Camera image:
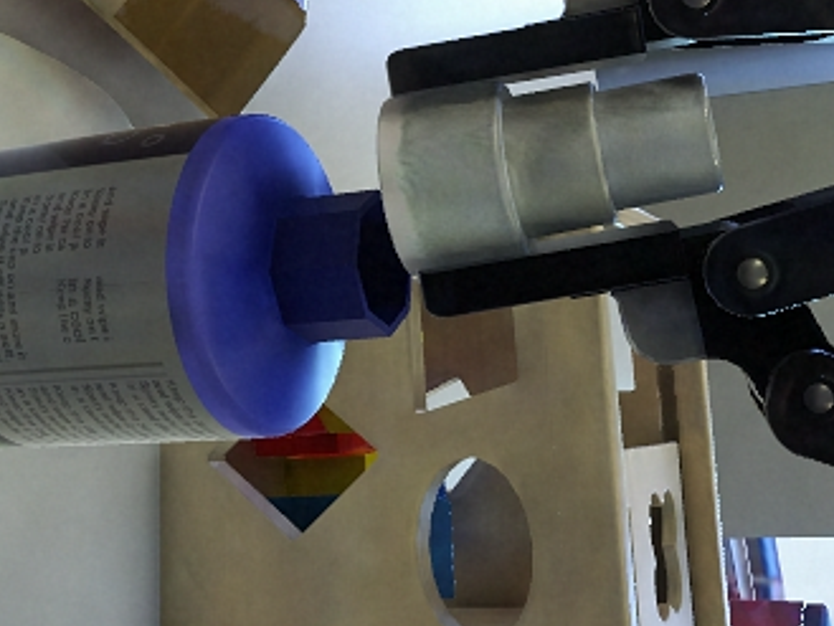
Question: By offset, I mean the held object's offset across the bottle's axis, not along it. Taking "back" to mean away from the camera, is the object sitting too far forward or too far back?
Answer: too far forward
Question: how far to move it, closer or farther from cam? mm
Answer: farther, 2.3 mm
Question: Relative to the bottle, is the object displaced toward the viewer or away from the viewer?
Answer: Toward the viewer
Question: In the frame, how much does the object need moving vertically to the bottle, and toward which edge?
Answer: 10.9 mm, toward the bottom edge
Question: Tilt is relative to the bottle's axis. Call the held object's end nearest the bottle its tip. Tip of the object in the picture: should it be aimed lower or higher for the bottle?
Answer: higher
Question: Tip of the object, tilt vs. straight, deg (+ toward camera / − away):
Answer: 9°
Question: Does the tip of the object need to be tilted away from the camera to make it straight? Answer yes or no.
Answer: yes
